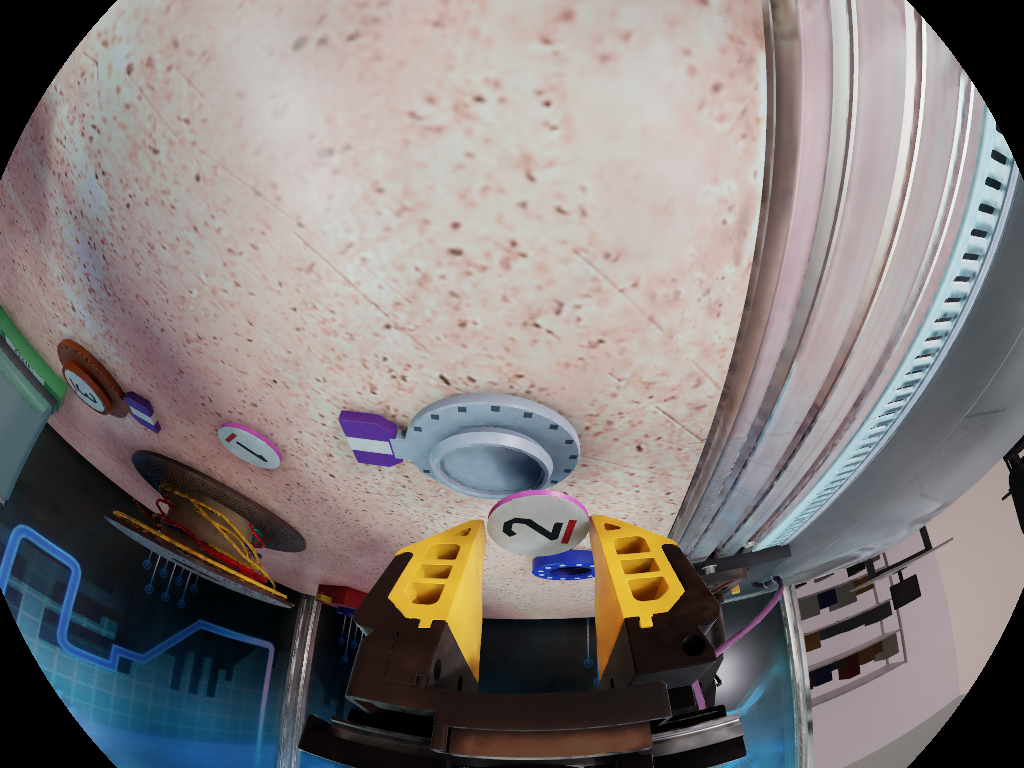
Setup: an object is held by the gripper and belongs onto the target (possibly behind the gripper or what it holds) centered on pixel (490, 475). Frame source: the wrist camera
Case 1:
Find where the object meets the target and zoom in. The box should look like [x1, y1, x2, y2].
[370, 370, 690, 690]
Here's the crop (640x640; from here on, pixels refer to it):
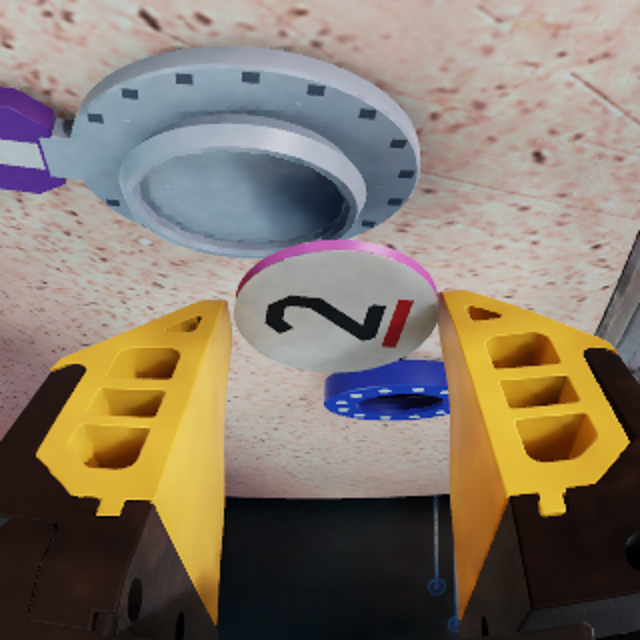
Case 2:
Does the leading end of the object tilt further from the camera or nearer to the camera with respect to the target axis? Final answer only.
Further
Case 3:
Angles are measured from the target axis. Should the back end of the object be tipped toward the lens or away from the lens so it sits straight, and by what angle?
Away from the lens, 16°
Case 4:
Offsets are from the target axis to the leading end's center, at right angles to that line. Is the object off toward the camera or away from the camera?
away from the camera
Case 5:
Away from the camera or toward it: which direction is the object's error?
Away from the camera.
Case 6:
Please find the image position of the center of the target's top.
[240, 210]
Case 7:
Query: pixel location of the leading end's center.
[336, 305]
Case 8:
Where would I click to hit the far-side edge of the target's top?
[244, 259]
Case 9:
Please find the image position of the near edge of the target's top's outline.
[235, 144]
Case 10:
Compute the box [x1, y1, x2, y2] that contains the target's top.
[122, 145, 360, 259]
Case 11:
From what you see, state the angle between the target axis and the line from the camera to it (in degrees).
62
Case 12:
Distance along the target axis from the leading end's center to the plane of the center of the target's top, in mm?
16 mm
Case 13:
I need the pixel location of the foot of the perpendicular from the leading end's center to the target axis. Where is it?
[234, 285]
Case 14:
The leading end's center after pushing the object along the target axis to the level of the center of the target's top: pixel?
[337, 232]
